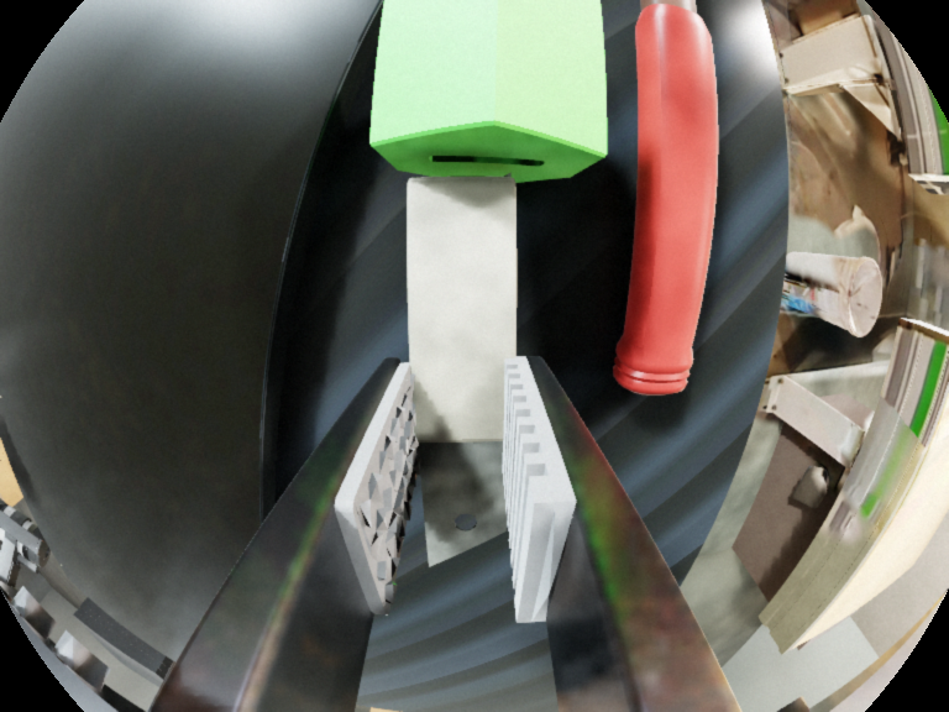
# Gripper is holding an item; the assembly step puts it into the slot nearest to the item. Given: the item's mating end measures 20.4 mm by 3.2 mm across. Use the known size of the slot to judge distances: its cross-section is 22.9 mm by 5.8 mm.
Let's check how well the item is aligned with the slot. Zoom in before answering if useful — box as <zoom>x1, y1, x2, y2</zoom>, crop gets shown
<zoom>190, 100, 660, 570</zoom>
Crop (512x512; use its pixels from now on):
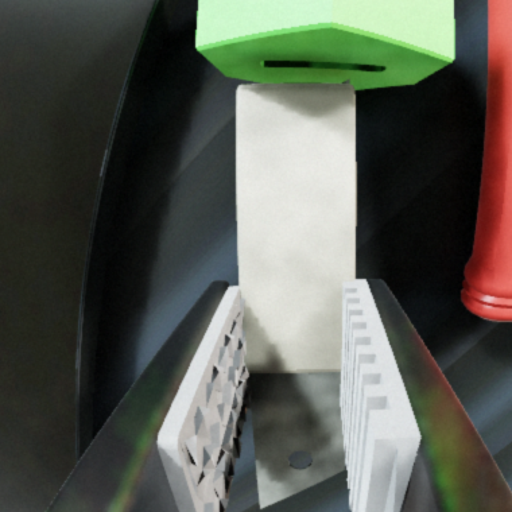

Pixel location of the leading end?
(297, 77)

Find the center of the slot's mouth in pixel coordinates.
(323, 65)

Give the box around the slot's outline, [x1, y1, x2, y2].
[258, 60, 388, 72]

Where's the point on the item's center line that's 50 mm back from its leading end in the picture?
(293, 365)

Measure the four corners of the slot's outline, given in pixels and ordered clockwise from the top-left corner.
(258, 60), (388, 66), (382, 72), (262, 67)

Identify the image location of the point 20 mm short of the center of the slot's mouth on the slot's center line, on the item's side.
(319, 170)

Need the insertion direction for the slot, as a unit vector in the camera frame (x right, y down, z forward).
[0.03, -0.95, -0.31]

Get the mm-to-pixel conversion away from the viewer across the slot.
1.2

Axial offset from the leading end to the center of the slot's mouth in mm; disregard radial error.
3.7 mm

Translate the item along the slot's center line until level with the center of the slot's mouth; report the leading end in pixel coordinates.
(298, 56)

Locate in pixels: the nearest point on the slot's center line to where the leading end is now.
(322, 84)

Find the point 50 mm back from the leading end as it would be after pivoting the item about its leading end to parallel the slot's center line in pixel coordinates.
(291, 350)

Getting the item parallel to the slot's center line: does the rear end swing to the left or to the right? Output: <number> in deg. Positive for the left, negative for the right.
1

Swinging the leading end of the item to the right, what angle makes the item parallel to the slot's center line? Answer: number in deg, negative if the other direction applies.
1

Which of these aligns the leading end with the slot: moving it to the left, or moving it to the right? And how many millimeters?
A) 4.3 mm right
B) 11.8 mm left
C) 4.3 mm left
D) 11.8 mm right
A

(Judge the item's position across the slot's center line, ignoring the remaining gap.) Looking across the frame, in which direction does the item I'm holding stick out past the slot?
To the left.

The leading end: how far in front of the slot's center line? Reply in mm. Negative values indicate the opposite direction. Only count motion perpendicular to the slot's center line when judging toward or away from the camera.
6.4

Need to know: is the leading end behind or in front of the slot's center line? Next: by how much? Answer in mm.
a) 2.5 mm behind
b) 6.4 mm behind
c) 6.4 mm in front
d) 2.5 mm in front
c

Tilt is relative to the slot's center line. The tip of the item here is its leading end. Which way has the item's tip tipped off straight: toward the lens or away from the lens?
Away from the lens, by 7°.

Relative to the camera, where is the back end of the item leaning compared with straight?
Toward the camera
